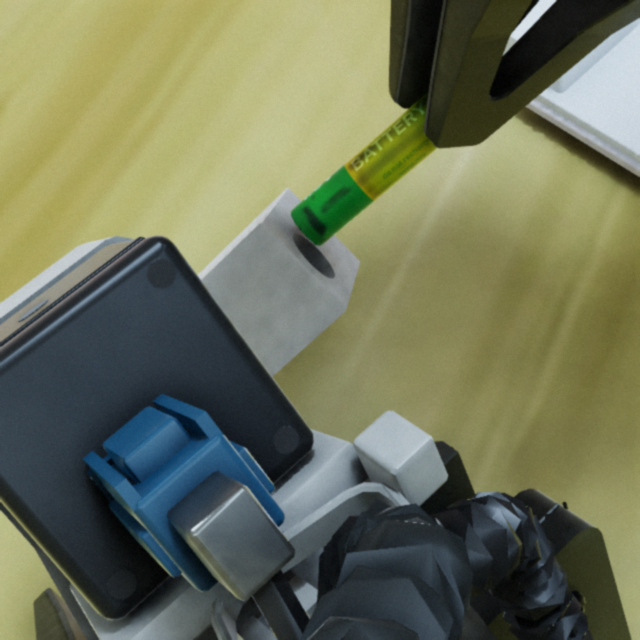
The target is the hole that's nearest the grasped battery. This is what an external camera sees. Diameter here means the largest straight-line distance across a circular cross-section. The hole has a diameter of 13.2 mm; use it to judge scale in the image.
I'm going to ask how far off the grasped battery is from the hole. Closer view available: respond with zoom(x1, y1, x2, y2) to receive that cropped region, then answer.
zoom(200, 110, 440, 350)
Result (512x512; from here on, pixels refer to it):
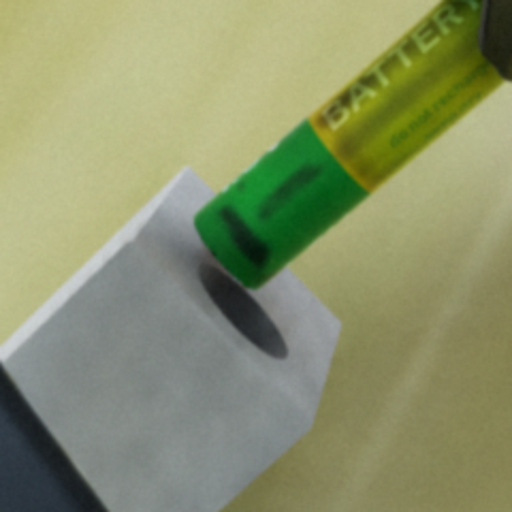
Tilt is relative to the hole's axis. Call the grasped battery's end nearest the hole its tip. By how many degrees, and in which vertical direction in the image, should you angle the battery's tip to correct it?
3° down
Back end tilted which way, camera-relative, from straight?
Away from the camera.
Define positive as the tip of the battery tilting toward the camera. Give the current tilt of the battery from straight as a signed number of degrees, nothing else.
3
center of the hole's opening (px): (243, 311)
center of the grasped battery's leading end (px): (223, 254)
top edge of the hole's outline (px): (199, 264)
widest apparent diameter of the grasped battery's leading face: 100 px
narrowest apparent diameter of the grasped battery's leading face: 20 px
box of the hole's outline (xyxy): [198, 264, 287, 359]
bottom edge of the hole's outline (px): (286, 357)
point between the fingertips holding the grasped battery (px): (496, 21)
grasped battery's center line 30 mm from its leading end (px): (445, 64)
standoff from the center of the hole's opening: 2.1 mm
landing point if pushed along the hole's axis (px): (209, 268)
